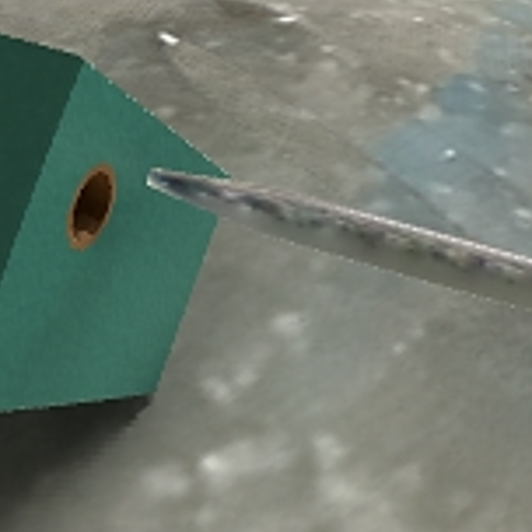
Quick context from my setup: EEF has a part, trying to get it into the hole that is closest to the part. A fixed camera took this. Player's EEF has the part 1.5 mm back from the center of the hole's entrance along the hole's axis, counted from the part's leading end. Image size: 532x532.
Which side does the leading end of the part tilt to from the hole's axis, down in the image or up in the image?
Down
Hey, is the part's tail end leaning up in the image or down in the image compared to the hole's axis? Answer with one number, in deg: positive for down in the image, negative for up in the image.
-2
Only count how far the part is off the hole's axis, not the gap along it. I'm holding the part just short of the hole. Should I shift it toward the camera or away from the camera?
I should shift it toward the camera.
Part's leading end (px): (151, 177)
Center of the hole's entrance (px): (92, 207)
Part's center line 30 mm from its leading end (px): (419, 253)
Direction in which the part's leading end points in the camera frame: [-0.92, -0.25, 0.31]
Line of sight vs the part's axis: 67°
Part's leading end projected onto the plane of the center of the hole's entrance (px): (139, 173)
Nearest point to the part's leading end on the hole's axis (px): (104, 211)
